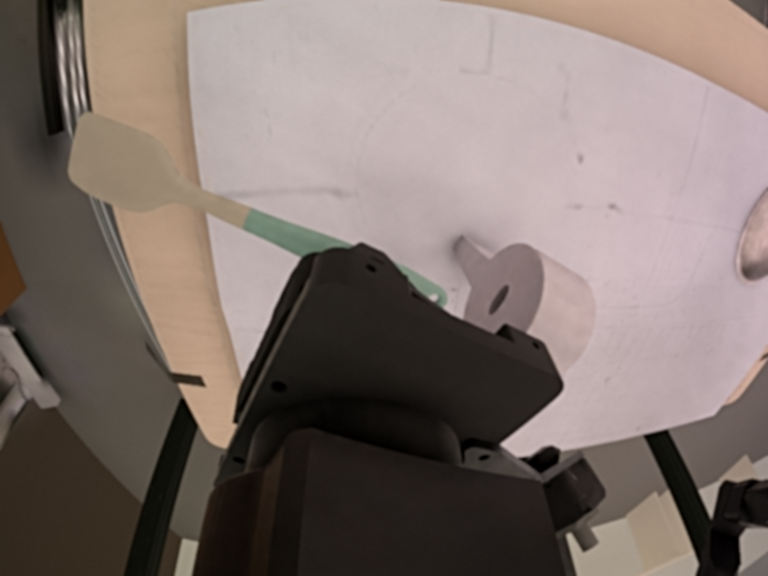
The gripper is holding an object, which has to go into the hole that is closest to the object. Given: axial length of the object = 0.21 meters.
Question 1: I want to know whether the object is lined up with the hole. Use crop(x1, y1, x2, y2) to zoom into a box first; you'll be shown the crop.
crop(410, 270, 540, 400)
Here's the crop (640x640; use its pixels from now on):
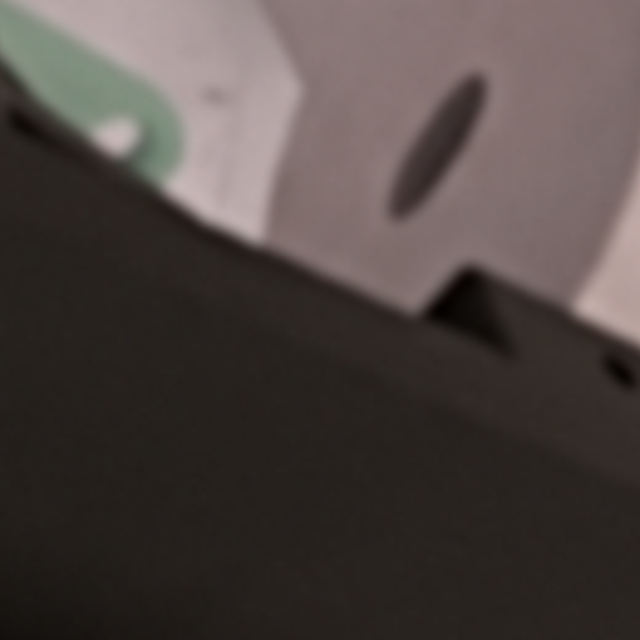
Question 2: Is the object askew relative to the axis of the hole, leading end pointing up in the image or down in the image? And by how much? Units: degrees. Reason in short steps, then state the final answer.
Leading end at [177, 166]
10 mm back along its center line: [97, 132]
If it were straight, that would be at [97, 133]
The difference has a component of 1.3 px up in the image
At about 9.76 px/mm, that's 1.3 / 9.76 = 0.1 mm
Its back end leans asin(0.1 / 10) = 1° that way, so its leading end points down in the image
=> down, 1°
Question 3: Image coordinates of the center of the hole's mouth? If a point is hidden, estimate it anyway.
[436, 147]
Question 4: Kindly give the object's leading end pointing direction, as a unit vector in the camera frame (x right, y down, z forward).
[0.88, 0.37, 0.29]
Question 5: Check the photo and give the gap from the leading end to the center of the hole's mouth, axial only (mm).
29.3 mm
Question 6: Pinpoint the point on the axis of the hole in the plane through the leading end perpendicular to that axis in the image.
[225, 51]
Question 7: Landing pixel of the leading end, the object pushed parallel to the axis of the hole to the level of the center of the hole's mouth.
[392, 256]
